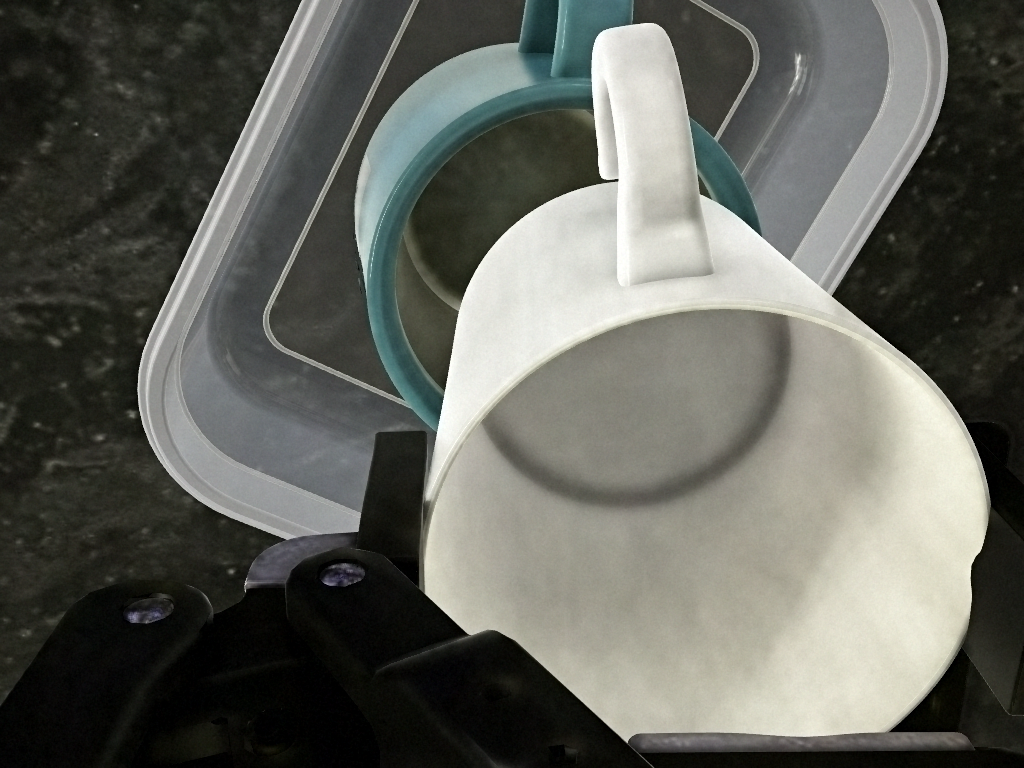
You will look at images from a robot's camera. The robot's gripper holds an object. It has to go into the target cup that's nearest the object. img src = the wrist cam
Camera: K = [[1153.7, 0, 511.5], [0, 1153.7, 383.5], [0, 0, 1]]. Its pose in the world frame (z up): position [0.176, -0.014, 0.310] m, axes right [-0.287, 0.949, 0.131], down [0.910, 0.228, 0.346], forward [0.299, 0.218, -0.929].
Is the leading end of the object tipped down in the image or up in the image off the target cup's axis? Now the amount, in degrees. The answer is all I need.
Up, 1 deg
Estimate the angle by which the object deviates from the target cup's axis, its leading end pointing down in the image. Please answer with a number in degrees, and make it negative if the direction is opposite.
-1
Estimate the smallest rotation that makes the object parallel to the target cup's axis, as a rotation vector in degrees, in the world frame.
[-5, -3, 0]
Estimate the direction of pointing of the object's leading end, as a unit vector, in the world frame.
[-0.05, 0.09, -0.99]
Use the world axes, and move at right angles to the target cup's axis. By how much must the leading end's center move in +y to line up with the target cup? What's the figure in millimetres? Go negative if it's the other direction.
-9
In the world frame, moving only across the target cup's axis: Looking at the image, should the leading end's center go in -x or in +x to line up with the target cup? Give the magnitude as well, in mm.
-x, 5 mm
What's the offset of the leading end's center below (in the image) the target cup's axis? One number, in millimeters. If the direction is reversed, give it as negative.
+7
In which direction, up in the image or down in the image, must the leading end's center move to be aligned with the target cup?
Up
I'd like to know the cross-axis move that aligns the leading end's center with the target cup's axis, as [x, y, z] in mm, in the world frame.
[-4.9, -9.5, 0.0]
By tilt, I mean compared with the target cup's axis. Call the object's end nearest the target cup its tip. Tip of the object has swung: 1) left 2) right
2
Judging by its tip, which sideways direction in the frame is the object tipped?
Right
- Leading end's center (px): (624, 349)
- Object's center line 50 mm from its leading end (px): (664, 462)
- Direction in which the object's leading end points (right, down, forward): [-0.03, -0.37, 0.93]
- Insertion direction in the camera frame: [-0.13, -0.35, 0.93]
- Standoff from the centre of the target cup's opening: 16 mm
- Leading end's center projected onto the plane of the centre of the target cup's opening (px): (606, 323)
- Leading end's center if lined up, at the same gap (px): (586, 313)
